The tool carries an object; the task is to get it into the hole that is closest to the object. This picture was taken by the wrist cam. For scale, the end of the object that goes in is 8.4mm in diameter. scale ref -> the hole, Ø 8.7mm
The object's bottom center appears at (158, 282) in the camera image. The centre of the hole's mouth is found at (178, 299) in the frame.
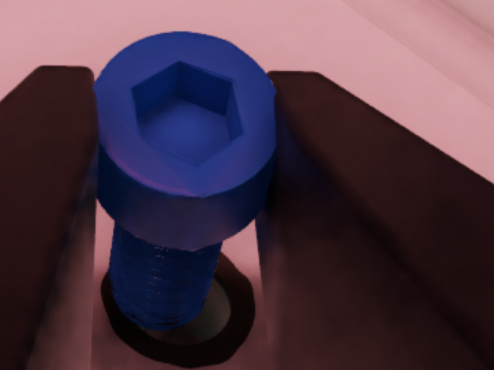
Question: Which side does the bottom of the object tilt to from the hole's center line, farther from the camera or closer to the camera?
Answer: Farther
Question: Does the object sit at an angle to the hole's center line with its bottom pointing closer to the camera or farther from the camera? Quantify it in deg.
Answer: 14° farther
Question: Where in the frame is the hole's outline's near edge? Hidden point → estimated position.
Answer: (171, 344)
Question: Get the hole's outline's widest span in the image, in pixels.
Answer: 108
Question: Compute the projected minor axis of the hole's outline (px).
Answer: 87
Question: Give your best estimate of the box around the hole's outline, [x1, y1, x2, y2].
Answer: [125, 256, 231, 344]
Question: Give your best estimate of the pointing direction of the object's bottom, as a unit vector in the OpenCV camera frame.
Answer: [0.00, 0.61, 0.79]
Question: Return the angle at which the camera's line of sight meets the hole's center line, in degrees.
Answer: 37
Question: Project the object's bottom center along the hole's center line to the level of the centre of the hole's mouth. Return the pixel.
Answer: (155, 298)
